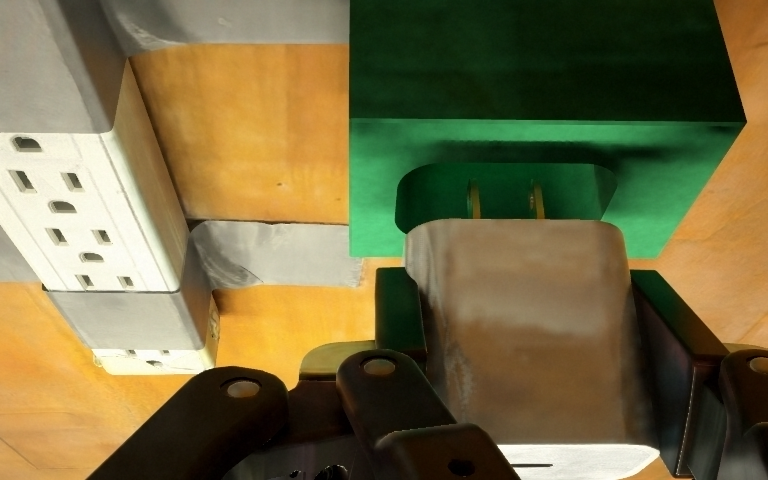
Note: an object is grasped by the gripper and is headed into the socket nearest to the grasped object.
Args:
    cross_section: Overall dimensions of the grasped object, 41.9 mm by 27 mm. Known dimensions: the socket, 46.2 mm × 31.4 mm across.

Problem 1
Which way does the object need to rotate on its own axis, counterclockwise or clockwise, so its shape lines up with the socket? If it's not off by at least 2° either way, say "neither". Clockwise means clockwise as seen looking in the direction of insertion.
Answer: neither
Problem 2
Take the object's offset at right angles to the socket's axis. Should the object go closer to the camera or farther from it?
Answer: Farther
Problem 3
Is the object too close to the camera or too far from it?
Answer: Too close
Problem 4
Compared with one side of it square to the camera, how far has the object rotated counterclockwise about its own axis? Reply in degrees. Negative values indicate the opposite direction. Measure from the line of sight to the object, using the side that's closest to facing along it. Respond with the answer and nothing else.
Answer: -12
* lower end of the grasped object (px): (502, 182)
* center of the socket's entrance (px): (502, 204)
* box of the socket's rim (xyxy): [395, 162, 617, 240]
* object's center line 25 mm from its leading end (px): (512, 293)
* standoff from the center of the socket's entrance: 1.0 mm
